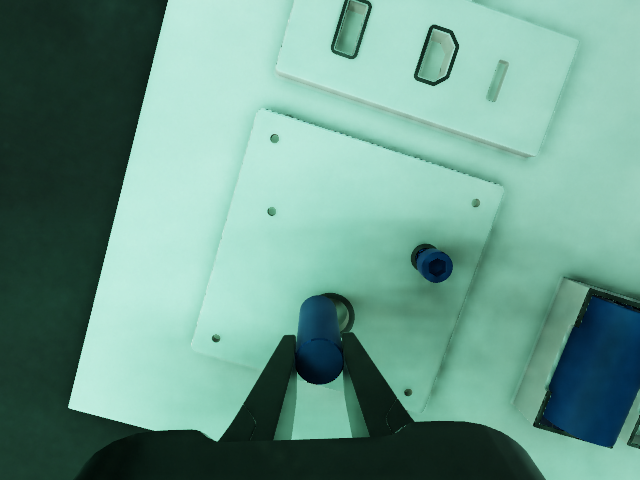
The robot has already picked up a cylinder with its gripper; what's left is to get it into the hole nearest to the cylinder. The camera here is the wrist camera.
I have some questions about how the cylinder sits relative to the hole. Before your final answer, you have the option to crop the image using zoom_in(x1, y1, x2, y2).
zoom_in(280, 270, 400, 390)
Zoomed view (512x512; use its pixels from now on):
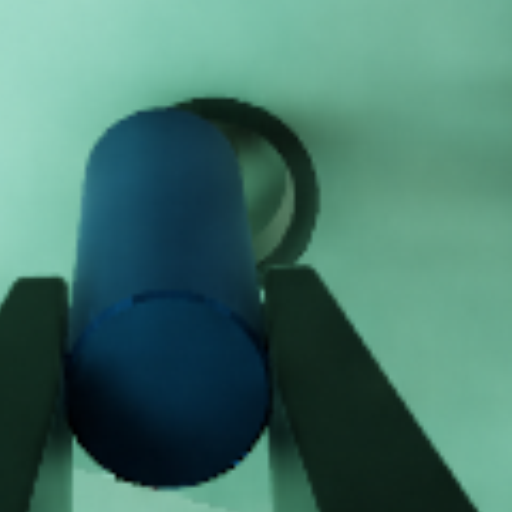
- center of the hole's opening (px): (212,201)
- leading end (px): (162,182)
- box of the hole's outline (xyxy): [130, 121, 294, 280]
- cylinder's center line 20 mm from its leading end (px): (164,254)
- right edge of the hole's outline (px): (294,190)
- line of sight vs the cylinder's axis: 19°
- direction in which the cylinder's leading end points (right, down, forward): [-0.01, -0.16, 0.99]
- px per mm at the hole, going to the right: 9.6
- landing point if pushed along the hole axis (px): (161,173)
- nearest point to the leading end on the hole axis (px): (213,211)
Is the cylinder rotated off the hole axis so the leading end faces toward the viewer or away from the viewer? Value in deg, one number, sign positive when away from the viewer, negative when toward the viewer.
0
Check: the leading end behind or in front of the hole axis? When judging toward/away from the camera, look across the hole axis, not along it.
in front
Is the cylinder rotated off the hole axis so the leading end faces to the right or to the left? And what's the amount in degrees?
1° right
